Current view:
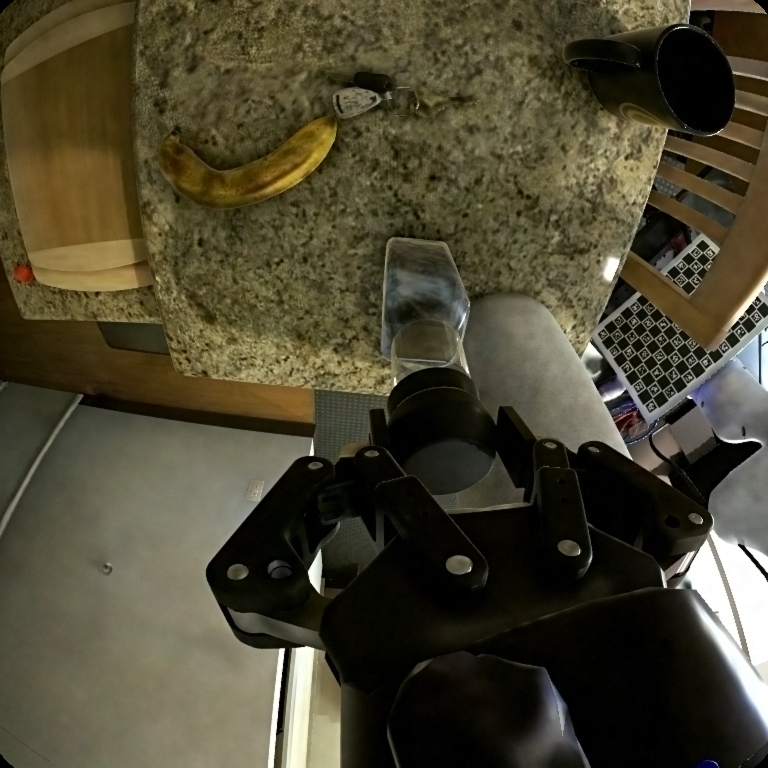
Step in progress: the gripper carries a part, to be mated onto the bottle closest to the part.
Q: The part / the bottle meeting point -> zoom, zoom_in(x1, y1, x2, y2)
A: zoom_in(310, 330, 480, 500)
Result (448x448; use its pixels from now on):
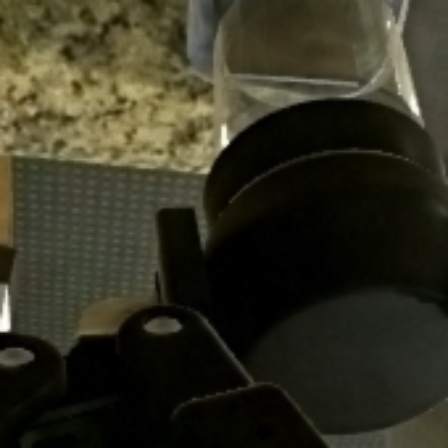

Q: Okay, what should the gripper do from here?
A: Tilt the part's back end 4° to the left, pivoting on its leading end. Shift the part 2 mm away from the viewer. Then push it straight on.

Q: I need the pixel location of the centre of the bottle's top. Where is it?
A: [322, 164]

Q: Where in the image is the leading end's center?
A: [325, 195]

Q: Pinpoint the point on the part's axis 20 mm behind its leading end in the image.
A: [340, 270]

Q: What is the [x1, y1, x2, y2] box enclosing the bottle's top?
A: [218, 81, 425, 235]

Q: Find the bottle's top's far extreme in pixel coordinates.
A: [330, 235]

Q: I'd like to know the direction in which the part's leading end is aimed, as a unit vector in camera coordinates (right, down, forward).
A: [-0.04, -0.63, 0.77]

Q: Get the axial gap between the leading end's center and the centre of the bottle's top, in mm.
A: 11

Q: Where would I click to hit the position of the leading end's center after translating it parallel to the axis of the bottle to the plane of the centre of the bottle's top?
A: [320, 156]

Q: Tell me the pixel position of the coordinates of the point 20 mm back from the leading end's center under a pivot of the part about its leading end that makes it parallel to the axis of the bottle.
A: [333, 272]
